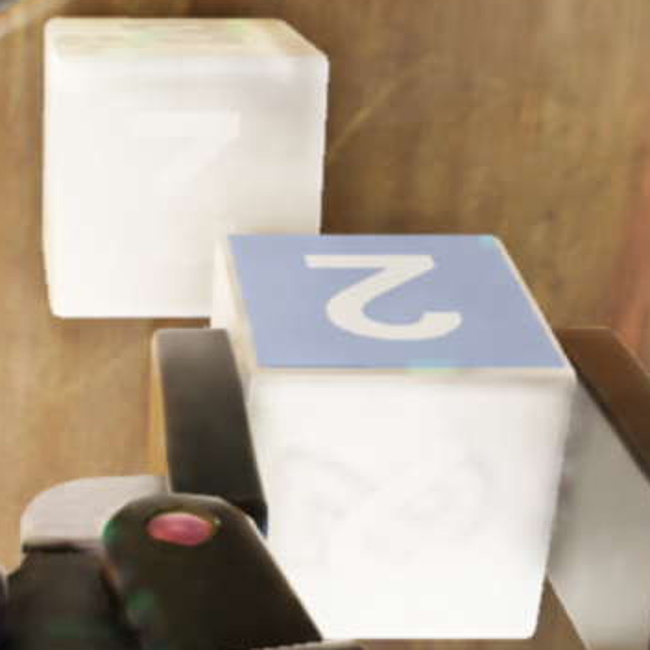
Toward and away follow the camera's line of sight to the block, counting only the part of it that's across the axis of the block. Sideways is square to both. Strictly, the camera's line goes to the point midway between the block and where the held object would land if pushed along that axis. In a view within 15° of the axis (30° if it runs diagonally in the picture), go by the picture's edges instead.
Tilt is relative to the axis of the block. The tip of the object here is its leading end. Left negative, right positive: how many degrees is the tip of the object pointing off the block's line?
6°
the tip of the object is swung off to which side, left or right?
right
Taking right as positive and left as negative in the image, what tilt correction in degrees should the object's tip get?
-6°
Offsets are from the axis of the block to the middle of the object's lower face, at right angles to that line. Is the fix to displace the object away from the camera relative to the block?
No
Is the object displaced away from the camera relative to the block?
Yes
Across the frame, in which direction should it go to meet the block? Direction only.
left
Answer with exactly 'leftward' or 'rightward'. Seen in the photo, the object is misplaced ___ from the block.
rightward
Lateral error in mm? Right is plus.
5.8 mm
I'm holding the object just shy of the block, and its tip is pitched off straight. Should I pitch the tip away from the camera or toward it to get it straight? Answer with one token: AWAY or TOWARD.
AWAY
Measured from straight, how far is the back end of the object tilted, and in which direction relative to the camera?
9°, away from the camera
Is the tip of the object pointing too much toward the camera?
Yes
